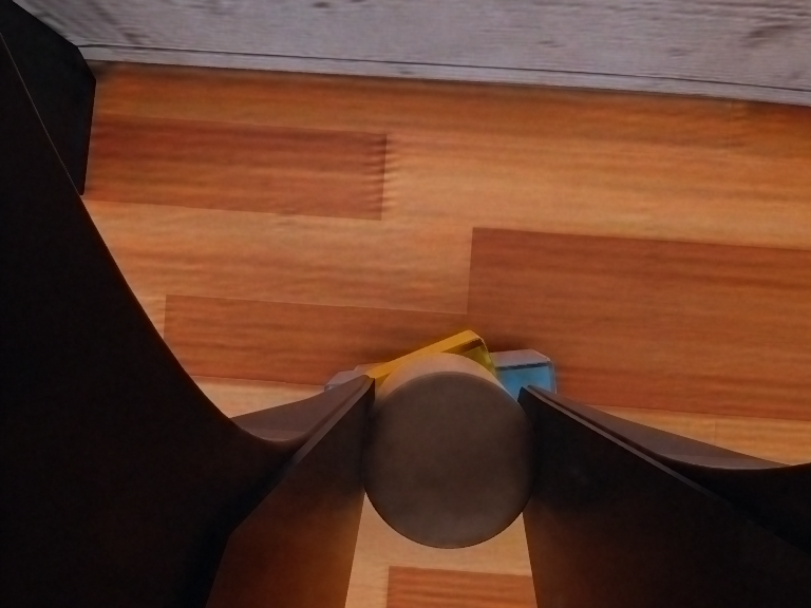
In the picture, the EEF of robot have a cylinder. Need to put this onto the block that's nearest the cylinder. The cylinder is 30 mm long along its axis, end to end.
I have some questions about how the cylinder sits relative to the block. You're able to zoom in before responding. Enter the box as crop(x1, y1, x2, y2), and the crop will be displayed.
crop(300, 240, 630, 570)
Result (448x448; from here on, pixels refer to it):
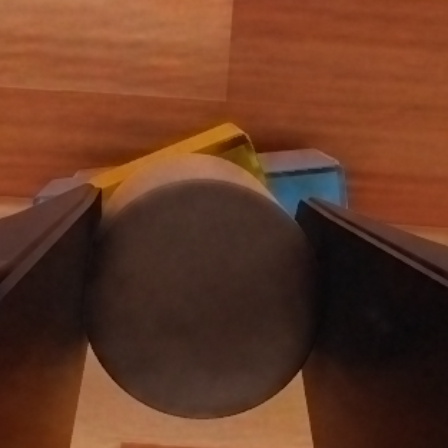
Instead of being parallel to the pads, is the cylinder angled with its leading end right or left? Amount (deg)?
0°
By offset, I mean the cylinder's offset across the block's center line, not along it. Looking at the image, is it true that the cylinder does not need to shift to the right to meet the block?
No
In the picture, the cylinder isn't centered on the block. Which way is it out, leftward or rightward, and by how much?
Leftward, 1 mm
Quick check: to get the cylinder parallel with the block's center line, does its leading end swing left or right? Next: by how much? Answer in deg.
0°
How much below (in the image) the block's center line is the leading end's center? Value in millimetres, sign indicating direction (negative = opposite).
-2
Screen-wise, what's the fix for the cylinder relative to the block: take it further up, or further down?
Take it further down on the screen.
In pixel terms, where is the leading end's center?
x=191, y=248
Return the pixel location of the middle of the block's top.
x=194, y=252
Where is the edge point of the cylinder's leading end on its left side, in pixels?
x=95, y=247
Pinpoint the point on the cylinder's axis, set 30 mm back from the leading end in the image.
x=201, y=299
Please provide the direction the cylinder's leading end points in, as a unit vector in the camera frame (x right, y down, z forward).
[0.01, -0.03, 1.00]
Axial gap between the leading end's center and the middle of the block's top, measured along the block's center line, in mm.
Can't tell exactly when looking along the axis: about 0 to 14 mm. A look from the side would settle it.
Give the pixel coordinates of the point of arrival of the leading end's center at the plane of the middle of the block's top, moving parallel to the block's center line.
x=190, y=242
